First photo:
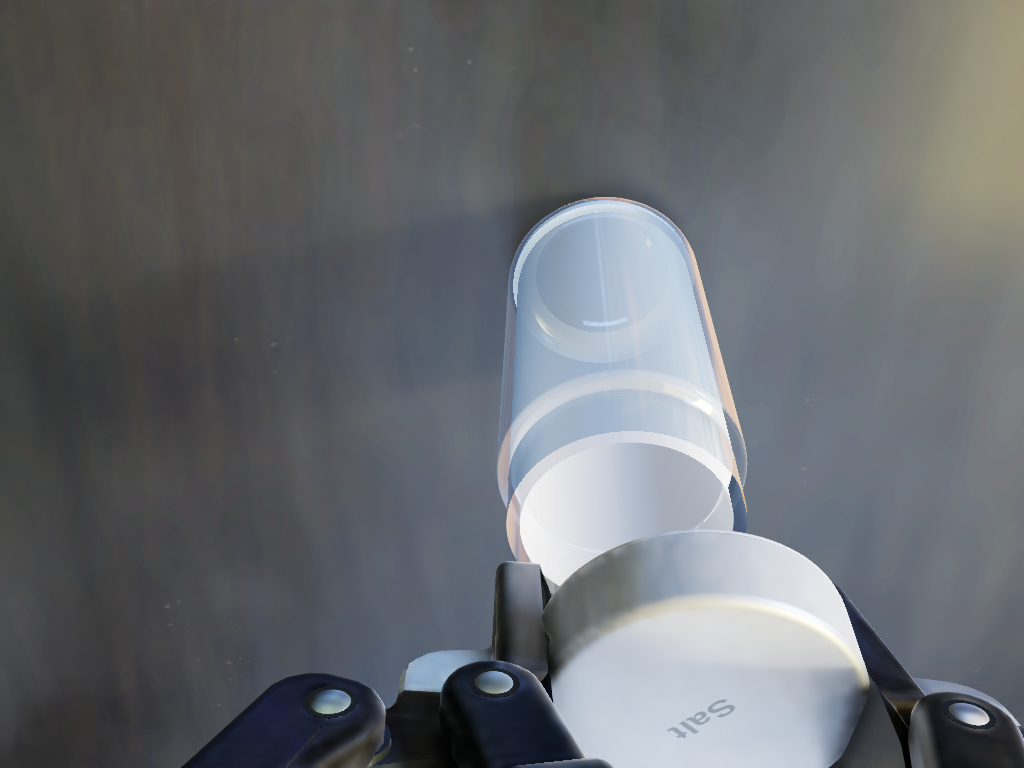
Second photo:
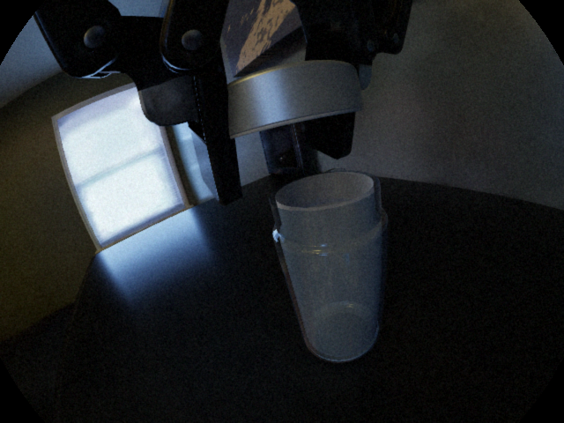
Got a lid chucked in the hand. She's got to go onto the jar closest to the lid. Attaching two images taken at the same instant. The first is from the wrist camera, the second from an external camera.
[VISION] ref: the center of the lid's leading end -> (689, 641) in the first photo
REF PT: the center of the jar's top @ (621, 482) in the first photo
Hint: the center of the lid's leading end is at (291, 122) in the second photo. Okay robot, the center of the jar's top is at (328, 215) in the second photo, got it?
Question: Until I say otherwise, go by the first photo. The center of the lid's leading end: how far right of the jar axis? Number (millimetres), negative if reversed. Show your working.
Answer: Leading end at (689, 641), jar at (621, 482)
Gap along the axis ≈ 34.8 mm
Pushed straight on, it lands at (665, 485)
Its miss has a component of 43.4 px right
Scale that way ≈ 5.84 px/mm
Offset = 43.4 / 5.84 = 7.4 mm
=> 7.4

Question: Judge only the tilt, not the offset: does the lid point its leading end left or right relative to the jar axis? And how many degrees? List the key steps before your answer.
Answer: Leading end at (689, 641)
10 mm back along its center line: (699, 698)
If it were straight, that would be at (698, 698)
The difference has a component of 0.6 px right
At about 7.45 px/mm, that's 0.6 / 7.45 = 0.1 mm
Its rear end leans asin(0.1 / 10) = 1° that way, so its leading end points left
=> Left, 1 degree

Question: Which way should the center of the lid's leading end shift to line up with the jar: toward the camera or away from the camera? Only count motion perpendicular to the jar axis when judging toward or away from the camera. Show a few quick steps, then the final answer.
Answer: The first photo: leading end at (689, 641), jar at (621, 482)
The second photo: leading end at (291, 122), jar at (328, 215)
Let g be the gap along the axis, d the offset away from the first photo's camera, and s the offset to the right in the first photo
s ≈ 7.4 mm
In the first photo it looks 23.6 mm out along the axis: 0.64 g + 0.77 d - 0.03 s = 23.6
In the second photo it looks 29.2 mm out along the axis: 0.9 g + 0.25 d - 0.35 s = 29.2
Solving: g = 34.8 mm, d = 2.1 mm
=> Toward

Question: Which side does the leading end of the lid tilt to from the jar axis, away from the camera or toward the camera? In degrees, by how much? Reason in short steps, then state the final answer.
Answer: Leading end at (689, 641)
10 mm back along its center line: (699, 698)
If it were straight, that would be at (698, 698)
The difference has a component of 0.3 px away from the camera
At about 4.79 px/mm, that's 0.3 / 4.79 = 0.1 mm
Its rear end leans asin(0.1 / 10) = 1° that way, so its leading end points toward the camera
=> Toward, 1 degree
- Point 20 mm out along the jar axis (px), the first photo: (629, 564)
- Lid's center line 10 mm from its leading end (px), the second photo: (284, 91)
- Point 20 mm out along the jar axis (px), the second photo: (319, 162)
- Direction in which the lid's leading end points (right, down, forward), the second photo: [0.23, 0.89, 0.38]
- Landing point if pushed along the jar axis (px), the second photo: (312, 224)
